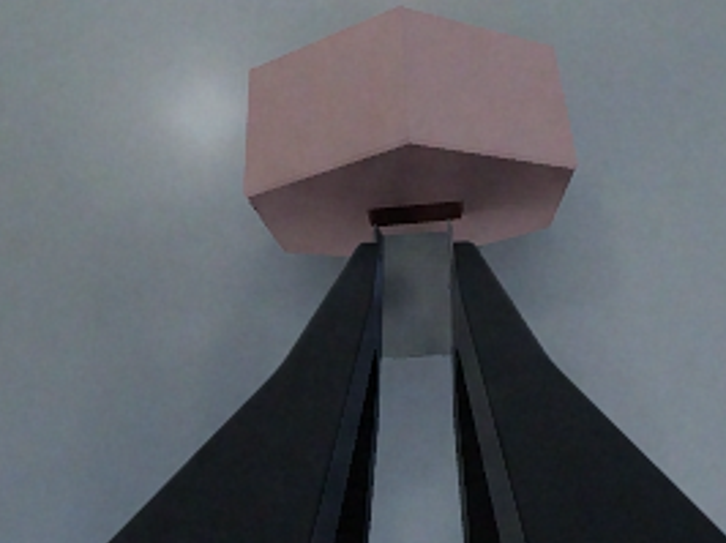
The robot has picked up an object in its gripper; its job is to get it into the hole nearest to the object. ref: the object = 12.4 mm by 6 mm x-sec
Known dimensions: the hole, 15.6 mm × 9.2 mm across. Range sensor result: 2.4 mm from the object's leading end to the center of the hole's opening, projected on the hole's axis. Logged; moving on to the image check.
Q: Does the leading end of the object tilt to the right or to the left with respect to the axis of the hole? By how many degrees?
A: Right, 4°

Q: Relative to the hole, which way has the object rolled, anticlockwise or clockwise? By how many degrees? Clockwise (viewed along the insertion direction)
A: Anticlockwise, 7°

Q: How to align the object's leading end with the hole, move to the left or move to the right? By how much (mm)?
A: Right, 0.5 mm

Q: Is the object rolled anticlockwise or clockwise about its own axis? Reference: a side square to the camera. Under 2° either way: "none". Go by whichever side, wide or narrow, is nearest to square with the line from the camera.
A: Anticlockwise

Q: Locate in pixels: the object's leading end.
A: (414, 228)

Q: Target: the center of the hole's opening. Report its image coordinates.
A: (416, 214)

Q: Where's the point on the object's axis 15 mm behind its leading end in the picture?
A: (415, 323)

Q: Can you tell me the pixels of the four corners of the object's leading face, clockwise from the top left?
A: (373, 224), (449, 219), (453, 231), (380, 236)

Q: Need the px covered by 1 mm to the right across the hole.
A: 6.1

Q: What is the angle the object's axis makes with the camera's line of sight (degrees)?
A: 71°

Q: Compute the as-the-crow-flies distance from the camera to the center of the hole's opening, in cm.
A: 11.7 cm

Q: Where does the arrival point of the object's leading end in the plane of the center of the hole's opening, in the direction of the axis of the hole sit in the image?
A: (413, 214)

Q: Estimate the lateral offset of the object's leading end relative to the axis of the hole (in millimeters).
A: 0.5 mm
